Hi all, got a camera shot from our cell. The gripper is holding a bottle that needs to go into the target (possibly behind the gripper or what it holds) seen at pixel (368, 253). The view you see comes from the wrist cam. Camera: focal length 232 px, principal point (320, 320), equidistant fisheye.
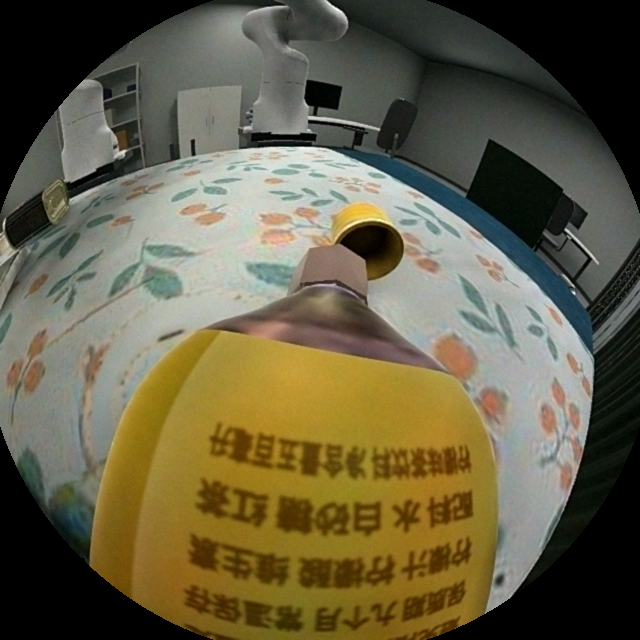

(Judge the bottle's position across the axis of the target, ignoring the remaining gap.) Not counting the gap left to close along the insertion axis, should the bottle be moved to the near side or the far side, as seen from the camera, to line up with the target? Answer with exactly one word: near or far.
far
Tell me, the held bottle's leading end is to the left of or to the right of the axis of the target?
Left
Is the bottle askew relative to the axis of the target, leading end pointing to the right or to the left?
Right
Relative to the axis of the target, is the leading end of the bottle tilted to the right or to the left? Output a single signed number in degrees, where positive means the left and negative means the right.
-8
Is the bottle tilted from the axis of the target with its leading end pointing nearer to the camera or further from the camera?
Further
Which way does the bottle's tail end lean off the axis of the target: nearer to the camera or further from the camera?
Nearer
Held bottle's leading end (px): (332, 275)
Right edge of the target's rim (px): (400, 247)
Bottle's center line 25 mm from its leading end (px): (324, 329)
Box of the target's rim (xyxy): [336, 225, 400, 278]
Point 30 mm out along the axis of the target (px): (384, 304)
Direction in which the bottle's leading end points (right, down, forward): [0.12, -0.75, 0.65]
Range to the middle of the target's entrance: 10.2 cm
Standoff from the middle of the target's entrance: 17.7 mm
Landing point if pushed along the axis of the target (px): (329, 248)
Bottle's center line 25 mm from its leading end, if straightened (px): (337, 331)
